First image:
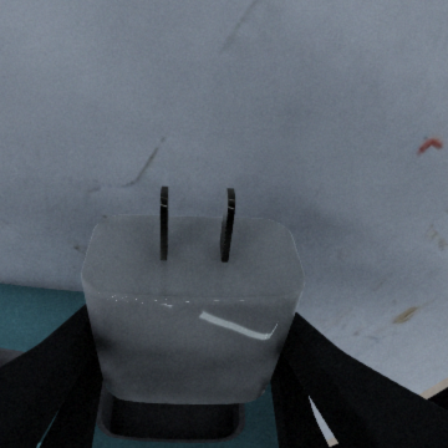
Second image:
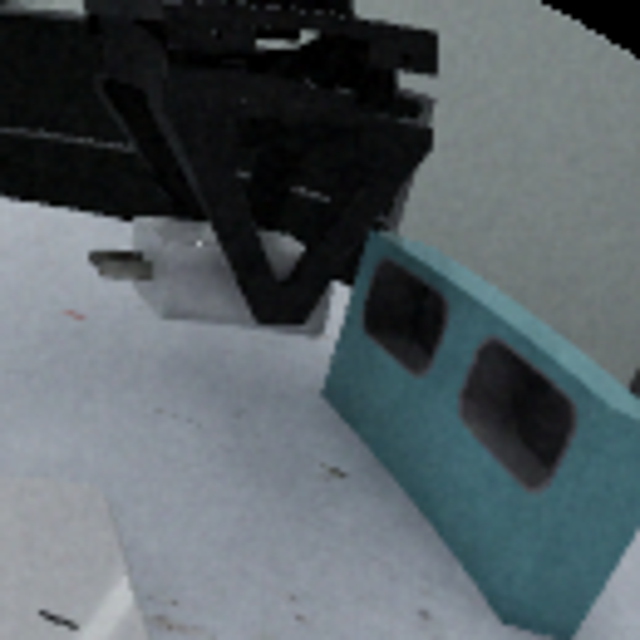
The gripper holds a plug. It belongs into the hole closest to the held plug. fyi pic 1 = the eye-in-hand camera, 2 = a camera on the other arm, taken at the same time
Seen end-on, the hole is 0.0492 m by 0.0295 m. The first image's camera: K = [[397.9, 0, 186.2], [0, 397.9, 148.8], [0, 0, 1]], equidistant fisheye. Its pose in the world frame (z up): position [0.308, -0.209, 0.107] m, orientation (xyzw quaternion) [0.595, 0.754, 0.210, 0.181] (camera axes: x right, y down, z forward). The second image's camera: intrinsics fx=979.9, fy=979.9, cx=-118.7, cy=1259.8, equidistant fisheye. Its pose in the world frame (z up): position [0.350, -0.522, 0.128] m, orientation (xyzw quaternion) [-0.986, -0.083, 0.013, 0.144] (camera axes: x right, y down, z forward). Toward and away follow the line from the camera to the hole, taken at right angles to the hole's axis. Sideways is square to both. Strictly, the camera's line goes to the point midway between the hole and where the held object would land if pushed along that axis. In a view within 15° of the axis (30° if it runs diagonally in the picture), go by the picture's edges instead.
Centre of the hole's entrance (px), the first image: (170, 402)

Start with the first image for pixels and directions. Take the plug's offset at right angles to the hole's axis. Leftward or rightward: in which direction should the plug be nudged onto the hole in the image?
Leftward
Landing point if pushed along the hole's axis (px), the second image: (394, 309)
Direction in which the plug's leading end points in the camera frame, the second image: [1.00, -0.05, -0.07]

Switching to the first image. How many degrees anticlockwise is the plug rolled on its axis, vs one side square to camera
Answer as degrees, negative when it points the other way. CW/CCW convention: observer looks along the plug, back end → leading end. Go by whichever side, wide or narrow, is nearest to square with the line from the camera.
3
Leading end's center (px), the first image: (186, 367)

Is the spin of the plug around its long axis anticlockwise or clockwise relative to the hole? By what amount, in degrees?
1° anticlockwise
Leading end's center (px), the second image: (305, 285)
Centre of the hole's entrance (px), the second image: (401, 315)

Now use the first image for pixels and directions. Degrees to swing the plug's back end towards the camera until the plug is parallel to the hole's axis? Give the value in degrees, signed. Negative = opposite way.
4

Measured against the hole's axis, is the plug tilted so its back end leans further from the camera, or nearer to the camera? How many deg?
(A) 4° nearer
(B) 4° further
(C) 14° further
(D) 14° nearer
B
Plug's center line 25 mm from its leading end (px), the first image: (189, 318)
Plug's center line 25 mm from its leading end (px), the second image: (225, 273)
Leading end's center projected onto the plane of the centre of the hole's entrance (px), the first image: (185, 402)

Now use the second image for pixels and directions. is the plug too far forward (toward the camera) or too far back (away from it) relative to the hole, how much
too far back, 5.3 mm
